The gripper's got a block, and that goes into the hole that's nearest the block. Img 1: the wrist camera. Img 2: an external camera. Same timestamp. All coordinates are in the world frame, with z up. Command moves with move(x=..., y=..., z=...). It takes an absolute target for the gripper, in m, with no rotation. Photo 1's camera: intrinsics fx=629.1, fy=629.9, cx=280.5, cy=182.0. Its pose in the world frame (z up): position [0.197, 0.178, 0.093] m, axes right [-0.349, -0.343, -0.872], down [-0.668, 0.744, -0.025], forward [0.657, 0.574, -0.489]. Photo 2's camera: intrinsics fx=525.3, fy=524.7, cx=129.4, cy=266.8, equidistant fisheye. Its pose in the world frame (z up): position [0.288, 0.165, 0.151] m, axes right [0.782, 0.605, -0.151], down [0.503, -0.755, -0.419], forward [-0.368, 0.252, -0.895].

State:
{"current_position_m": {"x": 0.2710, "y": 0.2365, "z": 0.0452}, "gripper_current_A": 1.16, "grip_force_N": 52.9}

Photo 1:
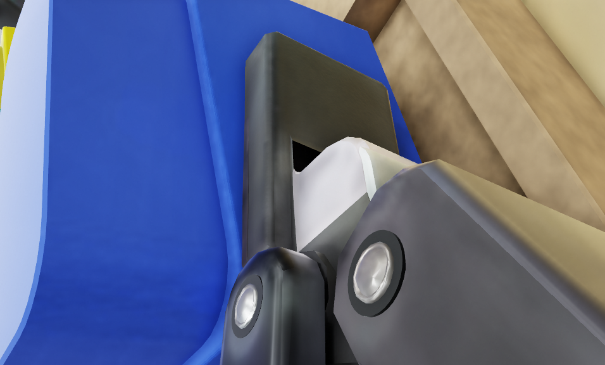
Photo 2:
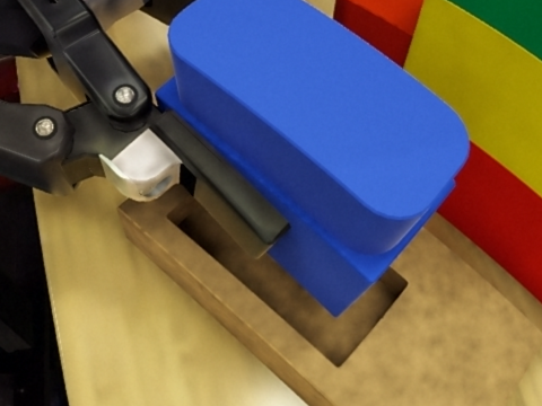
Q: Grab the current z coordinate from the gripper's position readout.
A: 0.0452
